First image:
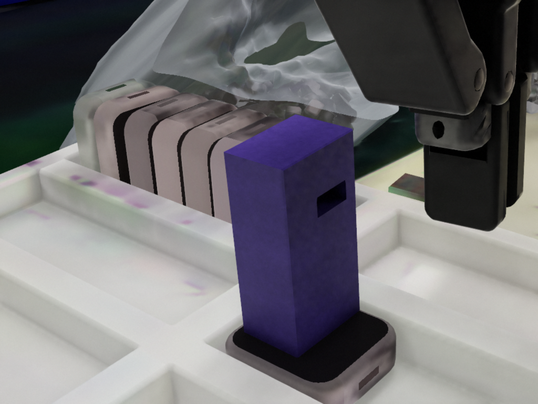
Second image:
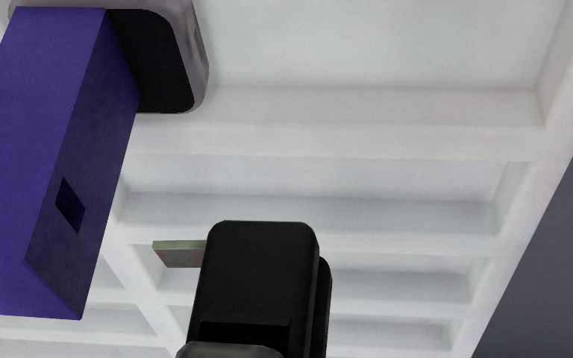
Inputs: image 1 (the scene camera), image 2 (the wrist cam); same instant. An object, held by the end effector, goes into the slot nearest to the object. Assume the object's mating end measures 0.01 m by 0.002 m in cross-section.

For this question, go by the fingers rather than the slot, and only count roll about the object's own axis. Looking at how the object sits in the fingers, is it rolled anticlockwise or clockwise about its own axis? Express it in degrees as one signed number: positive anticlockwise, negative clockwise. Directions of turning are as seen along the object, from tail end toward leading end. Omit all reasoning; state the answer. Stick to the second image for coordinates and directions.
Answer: 1

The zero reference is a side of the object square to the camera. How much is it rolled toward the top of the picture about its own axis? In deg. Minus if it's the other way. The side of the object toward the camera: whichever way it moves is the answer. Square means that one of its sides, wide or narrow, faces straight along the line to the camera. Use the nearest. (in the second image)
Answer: 25

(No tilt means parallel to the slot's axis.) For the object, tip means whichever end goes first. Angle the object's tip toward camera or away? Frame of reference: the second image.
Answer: toward

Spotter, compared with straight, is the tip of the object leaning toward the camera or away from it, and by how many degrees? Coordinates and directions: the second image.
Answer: Away from the camera, 4°

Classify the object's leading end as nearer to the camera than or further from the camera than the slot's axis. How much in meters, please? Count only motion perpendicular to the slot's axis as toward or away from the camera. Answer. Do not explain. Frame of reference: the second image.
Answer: nearer, 0.0067 m

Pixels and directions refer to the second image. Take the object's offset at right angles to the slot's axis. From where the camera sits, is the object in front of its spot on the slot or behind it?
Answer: in front
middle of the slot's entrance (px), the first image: [331, 198]
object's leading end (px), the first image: [396, 182]
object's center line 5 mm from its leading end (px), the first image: [411, 186]
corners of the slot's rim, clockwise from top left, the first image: [316, 198], [345, 179], [346, 199], [317, 218]
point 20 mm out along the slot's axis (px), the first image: [383, 215]
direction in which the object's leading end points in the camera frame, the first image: [-0.81, -0.25, 0.54]
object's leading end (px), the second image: [159, 254]
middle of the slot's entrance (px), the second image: [70, 206]
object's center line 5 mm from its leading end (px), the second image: [182, 254]
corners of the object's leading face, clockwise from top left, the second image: [152, 240], [167, 260], [166, 268], [151, 249]
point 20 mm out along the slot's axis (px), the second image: [154, 210]
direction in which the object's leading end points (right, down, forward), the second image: [-0.99, 0.03, 0.16]
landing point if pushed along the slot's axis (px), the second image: [54, 248]
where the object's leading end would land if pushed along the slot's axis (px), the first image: [333, 163]

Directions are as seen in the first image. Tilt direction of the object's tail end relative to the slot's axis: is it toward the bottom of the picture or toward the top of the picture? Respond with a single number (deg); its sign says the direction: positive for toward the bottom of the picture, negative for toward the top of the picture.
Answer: -1
